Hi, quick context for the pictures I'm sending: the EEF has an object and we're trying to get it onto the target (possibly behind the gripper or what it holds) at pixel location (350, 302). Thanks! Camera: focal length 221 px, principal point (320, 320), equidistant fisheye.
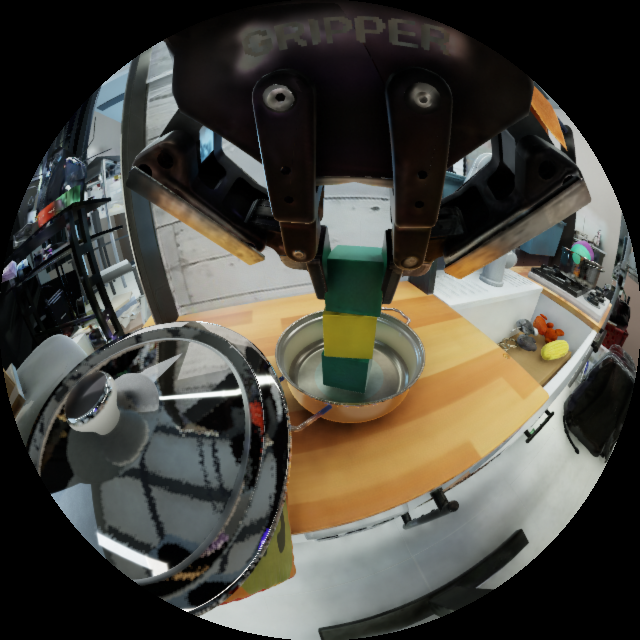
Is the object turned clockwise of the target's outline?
Yes.
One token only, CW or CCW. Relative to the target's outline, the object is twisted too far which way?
CW
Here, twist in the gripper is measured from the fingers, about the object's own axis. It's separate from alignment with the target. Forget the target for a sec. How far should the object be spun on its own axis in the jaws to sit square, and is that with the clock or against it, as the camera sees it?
7 degrees against the clock
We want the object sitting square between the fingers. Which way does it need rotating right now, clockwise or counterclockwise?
It needs rotating counterclockwise, by 7°.
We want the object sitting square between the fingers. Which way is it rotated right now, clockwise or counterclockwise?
Right now it's rotated clockwise, by 7°.
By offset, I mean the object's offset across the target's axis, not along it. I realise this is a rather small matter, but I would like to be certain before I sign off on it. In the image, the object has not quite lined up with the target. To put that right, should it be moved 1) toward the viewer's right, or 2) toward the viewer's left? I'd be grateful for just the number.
2
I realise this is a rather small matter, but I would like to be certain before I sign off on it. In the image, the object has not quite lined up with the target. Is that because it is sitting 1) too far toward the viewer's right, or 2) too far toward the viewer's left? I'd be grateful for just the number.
1
